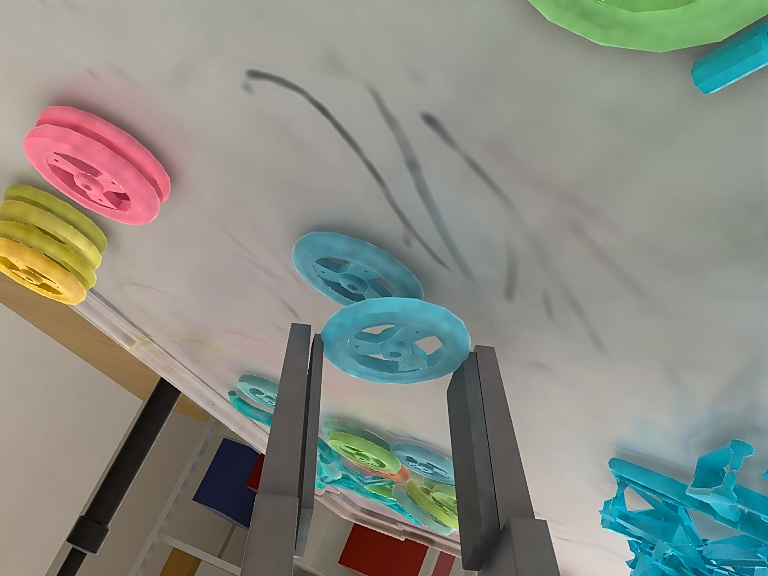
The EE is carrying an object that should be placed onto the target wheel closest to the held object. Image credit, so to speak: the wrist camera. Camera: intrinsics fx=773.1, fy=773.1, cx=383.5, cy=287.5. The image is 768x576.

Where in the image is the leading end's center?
(395, 333)
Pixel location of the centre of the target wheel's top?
(352, 287)
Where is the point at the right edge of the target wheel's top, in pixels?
(415, 315)
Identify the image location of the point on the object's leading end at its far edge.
(383, 367)
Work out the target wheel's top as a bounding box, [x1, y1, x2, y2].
[289, 247, 415, 322]
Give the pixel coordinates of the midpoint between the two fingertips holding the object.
(388, 362)
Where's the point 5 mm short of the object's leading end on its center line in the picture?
(395, 354)
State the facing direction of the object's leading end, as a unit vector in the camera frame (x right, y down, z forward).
[0.04, -0.83, 0.56]
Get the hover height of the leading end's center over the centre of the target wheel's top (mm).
7.5 mm
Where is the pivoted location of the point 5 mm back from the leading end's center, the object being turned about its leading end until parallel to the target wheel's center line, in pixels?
(386, 354)
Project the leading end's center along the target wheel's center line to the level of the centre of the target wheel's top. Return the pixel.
(409, 302)
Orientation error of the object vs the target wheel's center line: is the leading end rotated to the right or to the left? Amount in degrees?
Left, 18°
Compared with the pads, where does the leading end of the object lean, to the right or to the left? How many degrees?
0°
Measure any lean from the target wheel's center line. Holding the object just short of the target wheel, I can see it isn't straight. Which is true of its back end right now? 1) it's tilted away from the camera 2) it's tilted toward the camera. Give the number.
2
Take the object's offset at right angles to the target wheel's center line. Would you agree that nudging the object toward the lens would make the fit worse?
Yes
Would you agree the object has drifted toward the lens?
Yes
